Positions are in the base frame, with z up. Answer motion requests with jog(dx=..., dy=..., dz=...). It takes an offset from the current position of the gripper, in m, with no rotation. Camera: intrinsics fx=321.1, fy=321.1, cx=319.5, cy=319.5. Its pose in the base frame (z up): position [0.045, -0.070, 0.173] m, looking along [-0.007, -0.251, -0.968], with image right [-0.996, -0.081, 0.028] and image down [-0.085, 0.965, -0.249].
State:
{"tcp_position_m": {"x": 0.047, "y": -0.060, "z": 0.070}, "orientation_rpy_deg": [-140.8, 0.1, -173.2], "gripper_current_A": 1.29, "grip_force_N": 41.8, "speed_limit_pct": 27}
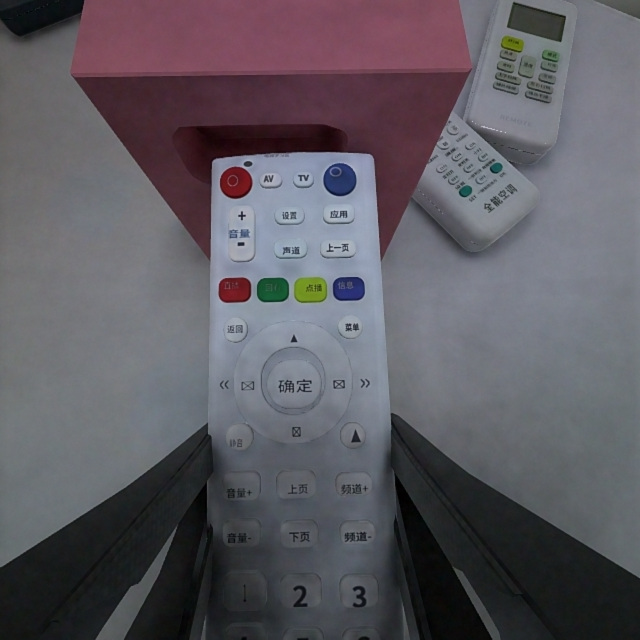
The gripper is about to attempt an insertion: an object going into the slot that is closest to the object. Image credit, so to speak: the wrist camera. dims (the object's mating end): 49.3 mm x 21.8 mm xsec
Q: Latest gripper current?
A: 1.29 A
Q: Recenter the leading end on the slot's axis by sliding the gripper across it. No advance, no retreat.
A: jog(dx=0.010, dy=0.001, dz=0.000)
